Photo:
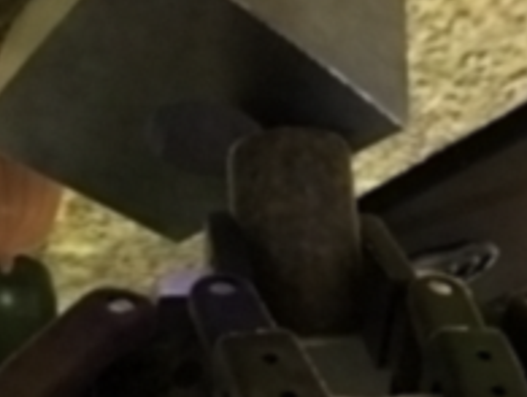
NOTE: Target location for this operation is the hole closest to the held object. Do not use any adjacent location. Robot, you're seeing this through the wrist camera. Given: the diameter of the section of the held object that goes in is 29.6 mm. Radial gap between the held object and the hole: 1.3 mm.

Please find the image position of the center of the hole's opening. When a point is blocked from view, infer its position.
[206, 141]
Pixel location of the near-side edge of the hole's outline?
[209, 100]
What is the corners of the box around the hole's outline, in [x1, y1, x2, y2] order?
[143, 100, 269, 177]
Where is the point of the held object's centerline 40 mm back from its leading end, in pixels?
[298, 308]
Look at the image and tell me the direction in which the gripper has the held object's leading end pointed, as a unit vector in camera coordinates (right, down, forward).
[-0.04, -0.99, 0.15]
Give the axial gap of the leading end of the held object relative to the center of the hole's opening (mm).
4 mm
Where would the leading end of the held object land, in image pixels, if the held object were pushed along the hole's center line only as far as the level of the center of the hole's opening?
[289, 129]
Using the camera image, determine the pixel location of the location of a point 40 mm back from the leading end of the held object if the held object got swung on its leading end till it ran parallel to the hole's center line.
[268, 292]
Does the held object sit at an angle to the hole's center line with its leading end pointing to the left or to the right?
Left
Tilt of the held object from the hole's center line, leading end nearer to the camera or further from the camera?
Nearer
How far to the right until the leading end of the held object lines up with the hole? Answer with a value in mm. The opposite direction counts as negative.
-20
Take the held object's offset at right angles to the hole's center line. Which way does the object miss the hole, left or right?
right
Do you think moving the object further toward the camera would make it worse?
Yes
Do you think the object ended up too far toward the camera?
Yes
